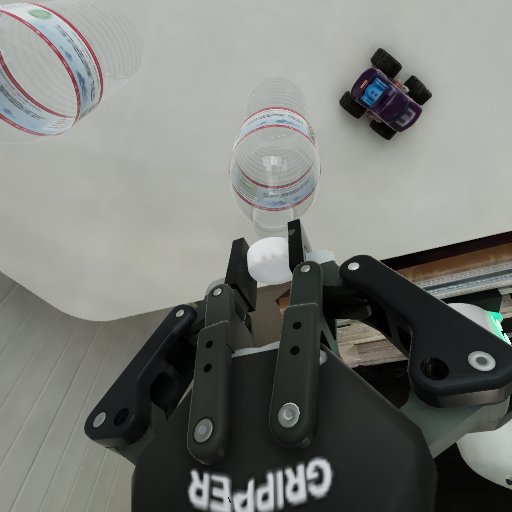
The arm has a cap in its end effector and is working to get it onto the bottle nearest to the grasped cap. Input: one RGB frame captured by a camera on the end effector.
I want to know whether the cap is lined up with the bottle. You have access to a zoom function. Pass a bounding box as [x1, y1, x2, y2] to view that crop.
[200, 180, 300, 280]
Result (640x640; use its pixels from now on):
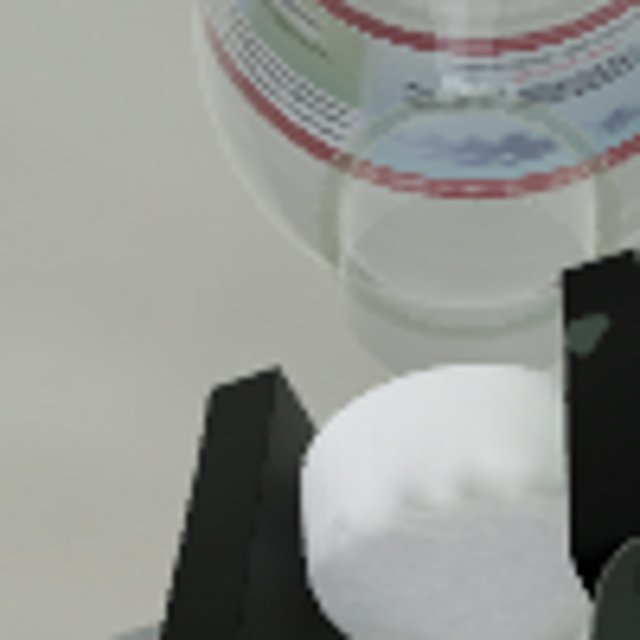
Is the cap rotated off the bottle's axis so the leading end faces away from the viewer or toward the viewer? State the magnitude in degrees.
6 degrees toward
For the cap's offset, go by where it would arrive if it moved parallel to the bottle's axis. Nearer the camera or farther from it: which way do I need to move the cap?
Nearer the camera.
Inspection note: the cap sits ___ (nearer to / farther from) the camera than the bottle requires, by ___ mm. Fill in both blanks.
Farther from, 9 mm
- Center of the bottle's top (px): [467, 296]
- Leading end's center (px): [467, 474]
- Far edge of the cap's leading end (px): [466, 573]
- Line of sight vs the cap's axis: 50 degrees
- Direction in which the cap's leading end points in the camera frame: [-0.03, -0.77, 0.64]
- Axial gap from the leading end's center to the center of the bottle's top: 13 mm
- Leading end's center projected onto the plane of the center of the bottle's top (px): [468, 371]
